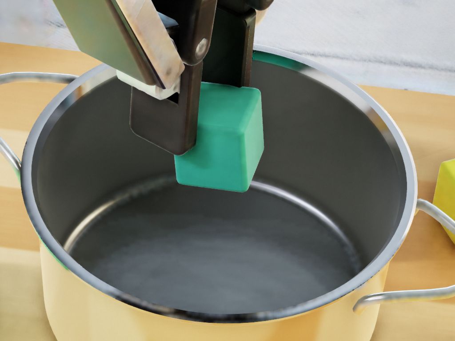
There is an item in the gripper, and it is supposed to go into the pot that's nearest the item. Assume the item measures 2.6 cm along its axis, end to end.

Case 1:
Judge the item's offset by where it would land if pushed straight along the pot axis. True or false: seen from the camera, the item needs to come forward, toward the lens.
False

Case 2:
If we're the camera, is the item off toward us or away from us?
toward us

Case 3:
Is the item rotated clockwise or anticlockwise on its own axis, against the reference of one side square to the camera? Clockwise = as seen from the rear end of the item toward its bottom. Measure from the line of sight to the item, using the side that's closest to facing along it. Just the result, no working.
clockwise

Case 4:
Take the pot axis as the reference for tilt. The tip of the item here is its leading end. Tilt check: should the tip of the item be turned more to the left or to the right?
left

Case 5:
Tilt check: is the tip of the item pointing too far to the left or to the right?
right

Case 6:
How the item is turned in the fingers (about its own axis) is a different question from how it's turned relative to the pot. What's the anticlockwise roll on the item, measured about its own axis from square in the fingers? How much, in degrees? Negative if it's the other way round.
19

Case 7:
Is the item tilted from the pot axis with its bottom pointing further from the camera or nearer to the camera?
nearer

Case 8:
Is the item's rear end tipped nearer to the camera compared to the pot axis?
no

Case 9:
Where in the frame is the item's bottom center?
(221, 167)

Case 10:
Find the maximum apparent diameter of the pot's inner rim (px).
374 px

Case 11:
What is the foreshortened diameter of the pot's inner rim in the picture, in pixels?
265 px

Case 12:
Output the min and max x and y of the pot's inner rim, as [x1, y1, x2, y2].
[32, 46, 405, 313]

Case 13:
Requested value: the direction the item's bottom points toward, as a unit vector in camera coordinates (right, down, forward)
[0.06, 0.77, 0.64]

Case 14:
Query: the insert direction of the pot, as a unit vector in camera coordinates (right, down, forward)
[-0.05, 0.70, 0.71]

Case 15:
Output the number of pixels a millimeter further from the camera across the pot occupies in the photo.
2.2

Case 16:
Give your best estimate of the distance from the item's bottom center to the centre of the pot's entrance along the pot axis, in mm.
2 mm

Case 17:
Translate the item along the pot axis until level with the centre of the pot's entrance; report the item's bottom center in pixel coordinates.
(220, 171)

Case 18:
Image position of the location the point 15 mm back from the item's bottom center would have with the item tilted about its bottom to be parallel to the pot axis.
(223, 134)

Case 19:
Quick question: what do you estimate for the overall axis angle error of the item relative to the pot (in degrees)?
8°

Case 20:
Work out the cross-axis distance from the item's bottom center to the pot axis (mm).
1 mm
